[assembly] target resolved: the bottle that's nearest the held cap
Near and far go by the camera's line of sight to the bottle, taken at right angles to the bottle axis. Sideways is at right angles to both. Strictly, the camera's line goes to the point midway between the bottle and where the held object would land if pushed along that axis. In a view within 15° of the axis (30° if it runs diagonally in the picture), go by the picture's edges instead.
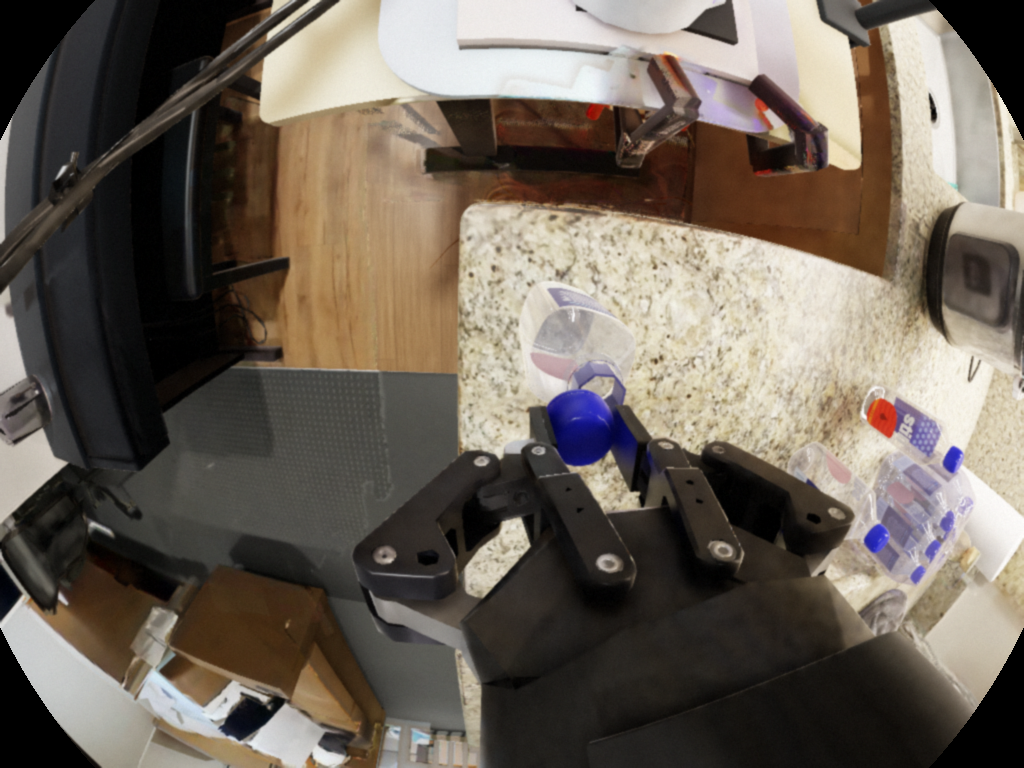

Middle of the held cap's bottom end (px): (575, 417)
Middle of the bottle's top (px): (601, 397)
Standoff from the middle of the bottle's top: 14.2 mm
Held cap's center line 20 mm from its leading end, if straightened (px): (583, 439)
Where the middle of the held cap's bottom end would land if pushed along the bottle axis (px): (570, 403)

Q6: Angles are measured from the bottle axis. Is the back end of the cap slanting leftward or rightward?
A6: It slants leftward.

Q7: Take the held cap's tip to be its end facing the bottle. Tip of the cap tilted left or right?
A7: Right

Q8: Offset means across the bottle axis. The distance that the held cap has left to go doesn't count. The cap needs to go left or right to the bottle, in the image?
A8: Right

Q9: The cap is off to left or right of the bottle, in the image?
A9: Left

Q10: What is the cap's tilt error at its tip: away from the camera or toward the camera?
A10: The tip is off by 4° toward the camera.

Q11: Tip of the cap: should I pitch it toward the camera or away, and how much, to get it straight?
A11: Away, 4°
